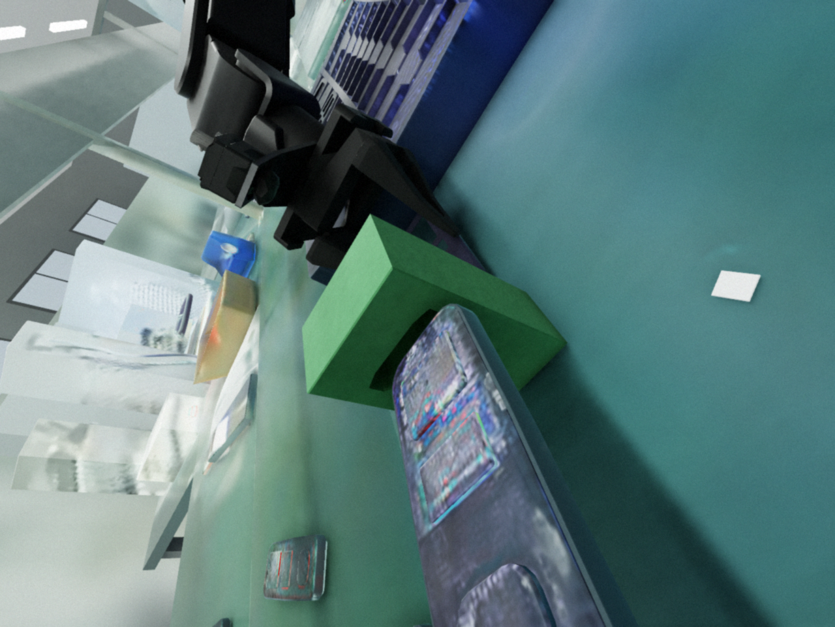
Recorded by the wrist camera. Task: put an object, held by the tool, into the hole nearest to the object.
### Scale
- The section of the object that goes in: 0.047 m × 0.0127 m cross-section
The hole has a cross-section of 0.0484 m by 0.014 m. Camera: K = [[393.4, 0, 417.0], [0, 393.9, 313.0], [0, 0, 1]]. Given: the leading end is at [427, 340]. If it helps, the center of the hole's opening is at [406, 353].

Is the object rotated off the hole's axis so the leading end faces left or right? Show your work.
Leading end at [427, 340]
50 mm back along its center line: [461, 447]
If it were straight, that would be at [474, 451]
The difference has a component of 11.0 px left
At about 3.36 px/mm, that's 11.0 / 3.36 = 3.3 mm
Its tail end leans asin(3.3 / 50) = 4° that way, so its leading end points right
Final answer: right
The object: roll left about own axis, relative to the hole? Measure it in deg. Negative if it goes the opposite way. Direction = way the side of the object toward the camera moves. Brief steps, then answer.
Across its leading end, its midline runs from [404, 369] to [452, 307]
Matched to the hole, that would run from [403, 369] to [452, 307]
So it's rolled about 1° left
Final answer: 1
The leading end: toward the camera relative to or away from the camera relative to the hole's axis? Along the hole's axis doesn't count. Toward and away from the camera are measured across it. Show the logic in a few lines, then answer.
Leading end at [427, 340], hole at [406, 353]
Gap along the axis ≈ 7.9 mm
Pushed straight in, it lands at [421, 327]
Its miss has a component of 18.8 px toward the camera
Scale that way ≈ 1.67 px/mm
Offset = 18.8 / 1.67 = 11.3 mm
Final answer: toward
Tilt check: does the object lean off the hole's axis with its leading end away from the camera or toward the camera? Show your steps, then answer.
Leading end at [427, 340]
50 mm back along its center line: [461, 447]
If it were straight, that would be at [474, 451]
The difference has a component of 7.0 px toward the camera
At about 1.66 px/mm, that's 7.0 / 1.66 = 4.2 mm
Its tail end leans asin(4.2 / 50) = 5° that way, so its leading end points away from the camera
Final answer: away
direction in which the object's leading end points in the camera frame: [-0.18, -0.58, 0.79]
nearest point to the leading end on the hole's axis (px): [411, 366]
